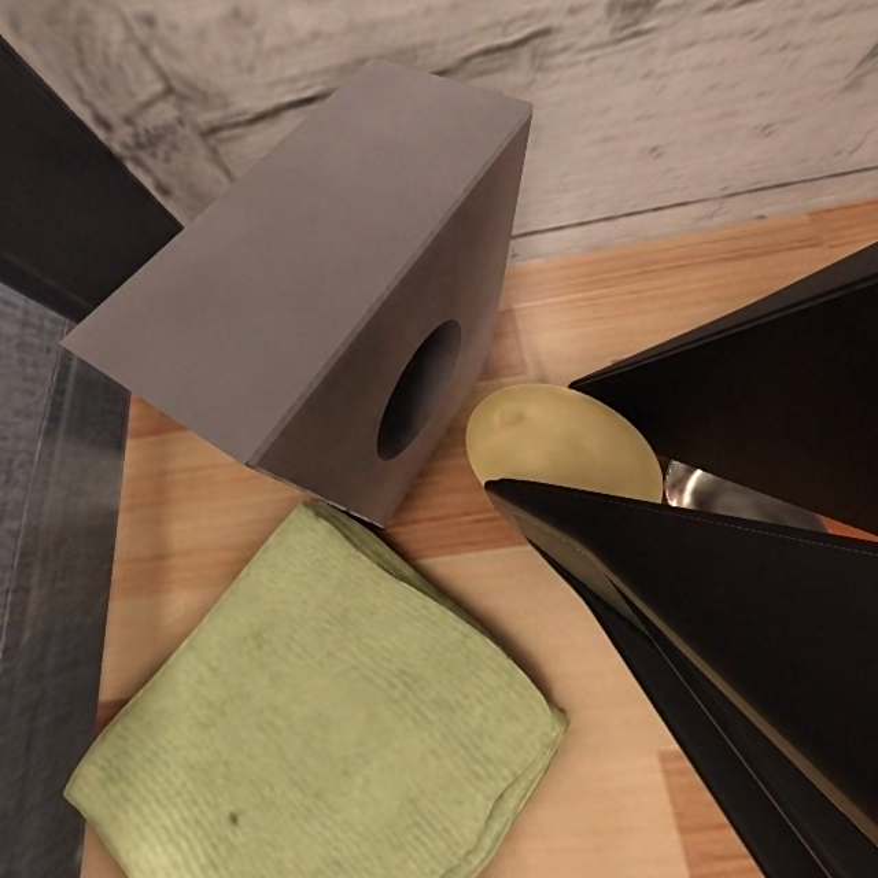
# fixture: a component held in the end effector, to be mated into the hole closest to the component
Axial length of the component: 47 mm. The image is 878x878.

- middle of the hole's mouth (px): [422, 393]
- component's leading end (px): [471, 414]
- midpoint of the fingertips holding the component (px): [529, 446]
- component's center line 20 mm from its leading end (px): [546, 453]
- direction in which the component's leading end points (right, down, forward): [-0.88, -0.46, 0.04]
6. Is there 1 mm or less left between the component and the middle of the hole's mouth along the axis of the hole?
no
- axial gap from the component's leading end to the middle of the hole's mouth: 12 mm
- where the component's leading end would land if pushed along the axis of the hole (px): [430, 393]
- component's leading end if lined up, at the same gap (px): [466, 416]
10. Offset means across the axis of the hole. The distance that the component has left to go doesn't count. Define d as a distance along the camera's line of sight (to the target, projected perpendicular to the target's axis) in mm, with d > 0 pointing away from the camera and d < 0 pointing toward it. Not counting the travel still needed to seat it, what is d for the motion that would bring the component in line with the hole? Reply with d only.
-6
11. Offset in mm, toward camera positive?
-6 mm
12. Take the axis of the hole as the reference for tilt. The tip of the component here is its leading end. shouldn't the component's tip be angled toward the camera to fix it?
no
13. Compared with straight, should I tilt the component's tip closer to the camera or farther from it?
Farther from the camera.
